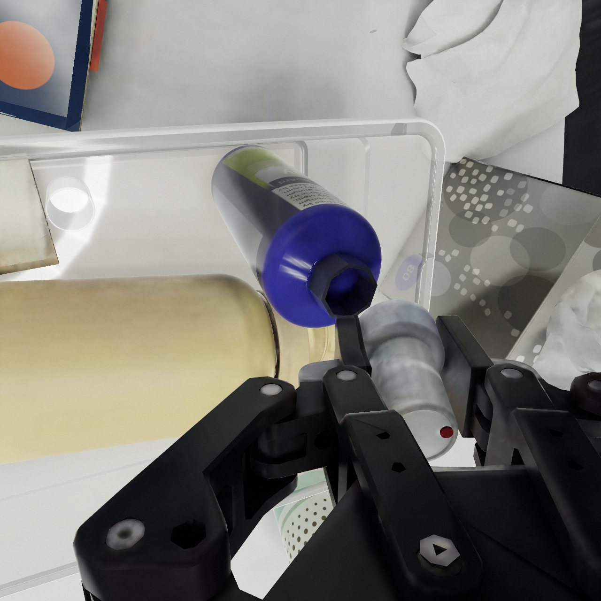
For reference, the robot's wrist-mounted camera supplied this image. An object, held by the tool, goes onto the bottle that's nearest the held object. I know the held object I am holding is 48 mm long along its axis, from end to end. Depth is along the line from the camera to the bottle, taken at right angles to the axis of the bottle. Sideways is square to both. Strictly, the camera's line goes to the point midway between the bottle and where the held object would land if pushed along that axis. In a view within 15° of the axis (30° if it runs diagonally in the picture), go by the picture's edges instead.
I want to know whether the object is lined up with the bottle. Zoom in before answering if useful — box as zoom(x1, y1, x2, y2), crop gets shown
zoom(241, 200, 601, 560)
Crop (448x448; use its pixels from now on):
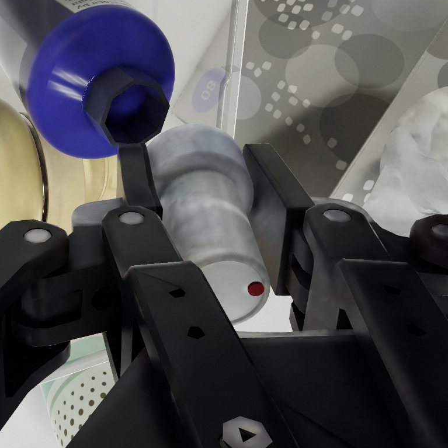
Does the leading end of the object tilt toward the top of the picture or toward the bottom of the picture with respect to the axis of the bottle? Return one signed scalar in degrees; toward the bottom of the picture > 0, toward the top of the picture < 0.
-16
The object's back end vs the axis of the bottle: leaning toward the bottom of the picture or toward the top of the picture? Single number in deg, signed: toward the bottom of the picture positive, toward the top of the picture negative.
16
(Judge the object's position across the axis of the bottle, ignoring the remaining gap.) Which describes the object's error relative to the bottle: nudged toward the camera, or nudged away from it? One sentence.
It's nudged away from the camera.
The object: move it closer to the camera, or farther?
Closer
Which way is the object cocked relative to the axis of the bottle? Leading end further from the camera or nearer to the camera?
further
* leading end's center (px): [190, 170]
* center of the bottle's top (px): [135, 115]
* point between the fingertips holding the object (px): [189, 176]
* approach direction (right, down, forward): [-0.38, -0.41, 0.83]
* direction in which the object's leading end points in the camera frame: [-0.02, -0.45, 0.89]
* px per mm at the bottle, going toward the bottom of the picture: 3.4
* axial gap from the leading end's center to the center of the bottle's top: 2.64 cm
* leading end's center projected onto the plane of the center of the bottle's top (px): [143, 128]
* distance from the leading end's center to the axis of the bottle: 0.57 cm
